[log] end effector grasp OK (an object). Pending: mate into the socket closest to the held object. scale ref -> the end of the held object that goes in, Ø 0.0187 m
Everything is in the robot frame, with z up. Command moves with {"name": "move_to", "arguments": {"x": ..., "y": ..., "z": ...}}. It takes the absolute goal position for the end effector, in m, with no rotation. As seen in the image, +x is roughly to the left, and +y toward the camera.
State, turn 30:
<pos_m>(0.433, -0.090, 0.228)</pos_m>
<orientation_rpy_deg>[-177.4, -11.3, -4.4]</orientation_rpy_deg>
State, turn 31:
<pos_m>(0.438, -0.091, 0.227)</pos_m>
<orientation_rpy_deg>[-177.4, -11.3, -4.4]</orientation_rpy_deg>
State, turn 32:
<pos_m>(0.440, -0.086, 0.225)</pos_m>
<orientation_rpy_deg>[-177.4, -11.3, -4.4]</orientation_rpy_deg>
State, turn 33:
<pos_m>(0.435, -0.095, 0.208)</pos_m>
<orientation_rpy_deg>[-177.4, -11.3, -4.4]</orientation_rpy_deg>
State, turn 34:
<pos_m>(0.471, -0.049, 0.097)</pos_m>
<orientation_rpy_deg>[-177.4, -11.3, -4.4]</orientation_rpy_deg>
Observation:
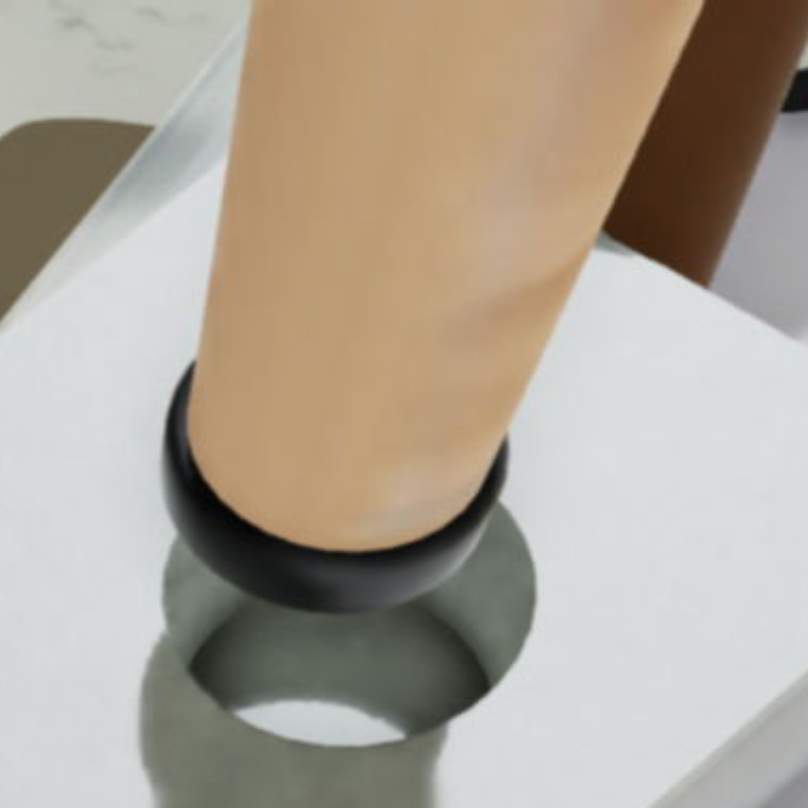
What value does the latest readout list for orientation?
[-177.4, -11.3, -4.4]

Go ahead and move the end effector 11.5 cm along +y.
{"name": "move_to", "arguments": {"x": 0.471, "y": 0.066, "z": 0.097}}

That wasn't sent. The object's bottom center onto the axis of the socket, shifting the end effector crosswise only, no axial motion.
{"name": "move_to", "arguments": {"x": 0.469, "y": -0.049, "z": 0.097}}
